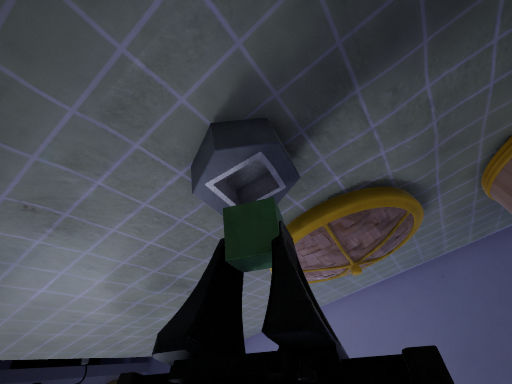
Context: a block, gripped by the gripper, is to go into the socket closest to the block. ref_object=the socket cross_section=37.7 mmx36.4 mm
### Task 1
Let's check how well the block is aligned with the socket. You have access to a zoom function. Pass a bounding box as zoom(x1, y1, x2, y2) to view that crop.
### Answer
zoom(150, 110, 330, 290)
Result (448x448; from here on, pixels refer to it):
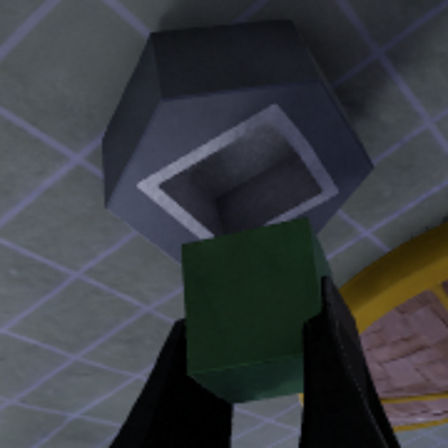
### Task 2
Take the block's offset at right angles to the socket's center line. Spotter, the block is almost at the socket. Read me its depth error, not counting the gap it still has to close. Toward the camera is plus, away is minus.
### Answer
-8.7 mm
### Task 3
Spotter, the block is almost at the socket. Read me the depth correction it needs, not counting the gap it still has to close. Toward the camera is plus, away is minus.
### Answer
+8.7 mm
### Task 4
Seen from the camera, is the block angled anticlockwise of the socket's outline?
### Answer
No
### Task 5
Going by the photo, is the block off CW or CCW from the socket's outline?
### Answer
It's off 11° CW.
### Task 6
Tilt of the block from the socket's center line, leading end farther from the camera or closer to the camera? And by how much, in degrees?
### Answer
Closer, 9°
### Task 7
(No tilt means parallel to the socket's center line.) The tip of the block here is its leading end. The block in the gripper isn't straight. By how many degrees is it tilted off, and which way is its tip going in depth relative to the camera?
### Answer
9°, tip toward the camera
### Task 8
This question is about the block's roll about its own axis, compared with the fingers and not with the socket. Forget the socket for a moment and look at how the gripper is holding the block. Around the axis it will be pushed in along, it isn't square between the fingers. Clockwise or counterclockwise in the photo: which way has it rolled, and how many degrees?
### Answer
clockwise, 9 degrees
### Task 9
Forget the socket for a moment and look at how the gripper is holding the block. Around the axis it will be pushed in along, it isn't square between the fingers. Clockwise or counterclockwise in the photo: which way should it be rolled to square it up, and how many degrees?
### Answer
counterclockwise, 9 degrees
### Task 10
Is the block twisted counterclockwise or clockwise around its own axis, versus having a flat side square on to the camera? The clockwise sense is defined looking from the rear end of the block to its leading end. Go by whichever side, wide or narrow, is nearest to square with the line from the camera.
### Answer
Counterclockwise
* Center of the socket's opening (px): x=245, y=188
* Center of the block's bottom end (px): x=261, y=256
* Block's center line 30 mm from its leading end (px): x=271, y=359
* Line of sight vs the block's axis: 63°
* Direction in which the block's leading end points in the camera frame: [-0.09, -0.84, 0.54]
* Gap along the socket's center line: 19.0 mm
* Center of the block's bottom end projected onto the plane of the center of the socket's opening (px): x=248, y=208
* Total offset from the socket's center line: 8.8 mm
